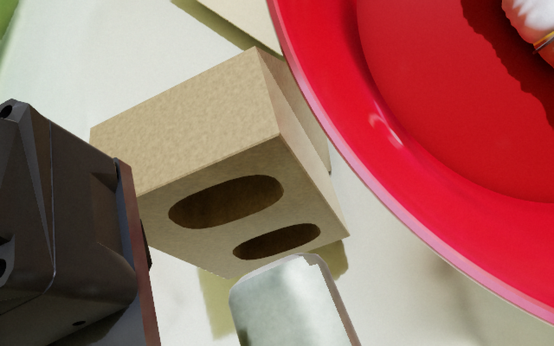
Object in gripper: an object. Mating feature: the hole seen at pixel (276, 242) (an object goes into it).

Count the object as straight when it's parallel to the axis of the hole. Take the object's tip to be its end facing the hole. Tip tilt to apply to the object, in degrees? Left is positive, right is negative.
-8°

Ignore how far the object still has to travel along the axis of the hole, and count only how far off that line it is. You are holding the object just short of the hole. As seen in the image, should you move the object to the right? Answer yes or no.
Yes

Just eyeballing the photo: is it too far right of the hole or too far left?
It's too far left.

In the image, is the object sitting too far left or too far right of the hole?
Left

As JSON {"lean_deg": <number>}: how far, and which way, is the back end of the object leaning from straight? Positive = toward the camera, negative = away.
{"lean_deg": -8}

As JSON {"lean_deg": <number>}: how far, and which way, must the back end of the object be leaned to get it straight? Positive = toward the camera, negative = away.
{"lean_deg": 8}

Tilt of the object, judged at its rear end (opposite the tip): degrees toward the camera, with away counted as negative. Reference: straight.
-8°

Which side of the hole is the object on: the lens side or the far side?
the lens side

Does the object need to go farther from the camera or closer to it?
Farther from the camera, by 20.0 mm.
